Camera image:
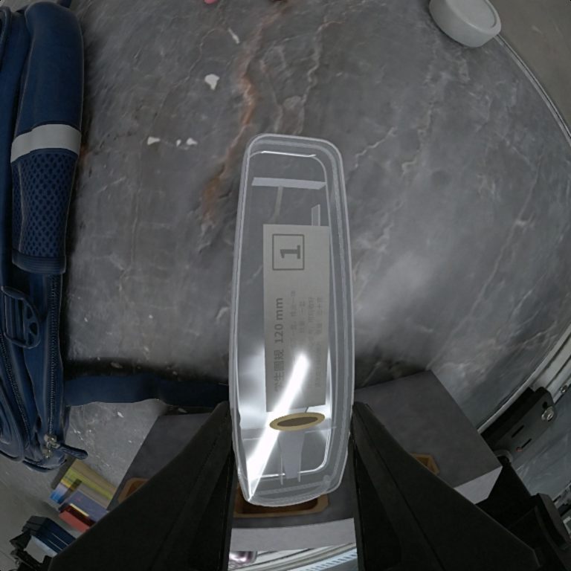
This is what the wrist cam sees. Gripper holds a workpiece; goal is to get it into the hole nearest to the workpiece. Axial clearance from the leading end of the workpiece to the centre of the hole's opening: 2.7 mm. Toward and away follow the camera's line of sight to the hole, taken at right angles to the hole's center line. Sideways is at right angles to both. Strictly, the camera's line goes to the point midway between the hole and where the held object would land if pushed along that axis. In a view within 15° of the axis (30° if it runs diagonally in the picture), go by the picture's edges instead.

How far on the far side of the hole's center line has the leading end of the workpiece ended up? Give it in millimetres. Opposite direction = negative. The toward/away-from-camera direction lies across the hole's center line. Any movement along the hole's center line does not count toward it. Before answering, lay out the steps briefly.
Leading end at (290, 502), hole at (274, 497)
Gap along the axis ≈ 2.7 mm
Pushed straight in, it lands at (291, 505)
Its miss has a component of 14.1 px towards the camera
Scale that way ≈ 1.71 px/mm
Offset = 14.1 / 1.71 = 8.2 mm
Final answer: -8.2
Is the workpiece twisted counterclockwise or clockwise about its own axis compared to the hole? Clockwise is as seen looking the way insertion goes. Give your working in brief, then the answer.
Across its leading end, its midline runs from (267, 506) to (312, 498)
Matched to the hole, that would run from (267, 502) to (313, 502)
So it's rolled about 15° counterclockwise
Final answer: counterclockwise
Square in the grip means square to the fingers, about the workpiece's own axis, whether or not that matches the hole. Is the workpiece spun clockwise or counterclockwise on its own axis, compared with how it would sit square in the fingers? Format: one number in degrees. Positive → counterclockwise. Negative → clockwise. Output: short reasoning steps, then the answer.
Across its leading end, its midline runs from (267, 506) to (312, 498)
Square in the fingers, that would run from (267, 502) to (313, 502)
So it's rolled about 14° counterclockwise
Final answer: 14
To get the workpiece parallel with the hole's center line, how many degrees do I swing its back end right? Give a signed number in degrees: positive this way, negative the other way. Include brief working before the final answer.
Leading end at (290, 502)
50 mm back along its center line: (291, 413)
If it were straight, that would be at (258, 430)
The difference has a component of 38.6 px right
At about 2.88 px/mm, that's 38.6 / 2.88 = 13.4 mm
Its back end leans asin(13.4 / 50) = 16° that way, so its leading end points left
Final answer: -16
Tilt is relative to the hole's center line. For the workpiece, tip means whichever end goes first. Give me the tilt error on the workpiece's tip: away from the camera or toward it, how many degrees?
Toward the camera, 5°
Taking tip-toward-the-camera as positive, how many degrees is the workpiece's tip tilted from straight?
5 degrees
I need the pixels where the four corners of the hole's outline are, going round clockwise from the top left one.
(237, 485), (315, 478), (318, 508), (232, 514)
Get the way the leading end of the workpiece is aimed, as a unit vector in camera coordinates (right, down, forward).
[0.00, 1.00, 0.08]
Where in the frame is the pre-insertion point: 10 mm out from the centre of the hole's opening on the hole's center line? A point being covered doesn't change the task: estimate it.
(269, 486)
